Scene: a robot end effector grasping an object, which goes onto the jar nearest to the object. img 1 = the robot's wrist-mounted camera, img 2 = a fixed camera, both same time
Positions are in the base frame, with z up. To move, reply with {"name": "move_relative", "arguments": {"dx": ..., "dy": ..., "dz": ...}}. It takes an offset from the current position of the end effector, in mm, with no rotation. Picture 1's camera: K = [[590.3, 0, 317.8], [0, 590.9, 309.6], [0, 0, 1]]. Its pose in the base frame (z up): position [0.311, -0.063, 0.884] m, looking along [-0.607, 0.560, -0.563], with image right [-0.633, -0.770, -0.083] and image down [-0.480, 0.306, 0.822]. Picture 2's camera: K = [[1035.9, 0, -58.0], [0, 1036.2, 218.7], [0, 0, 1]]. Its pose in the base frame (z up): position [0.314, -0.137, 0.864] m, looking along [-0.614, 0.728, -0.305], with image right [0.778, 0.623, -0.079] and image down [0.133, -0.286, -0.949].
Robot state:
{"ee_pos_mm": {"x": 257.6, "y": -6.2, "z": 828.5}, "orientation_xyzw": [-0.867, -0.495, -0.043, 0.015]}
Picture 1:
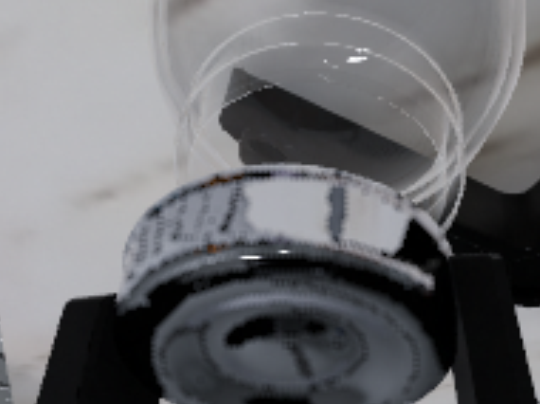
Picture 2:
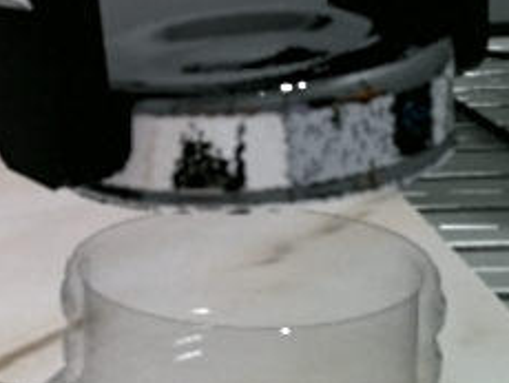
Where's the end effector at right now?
{"x": 257.6, "y": -6.2, "z": 828.5}
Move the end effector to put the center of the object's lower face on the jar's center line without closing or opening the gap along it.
{"name": "move_relative", "arguments": {"dx": 3.4, "dy": -6.6, "dz": 0.0}}
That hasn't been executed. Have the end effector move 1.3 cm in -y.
{"name": "move_relative", "arguments": {"dx": 0.0, "dy": -13.0, "dz": 0.0}}
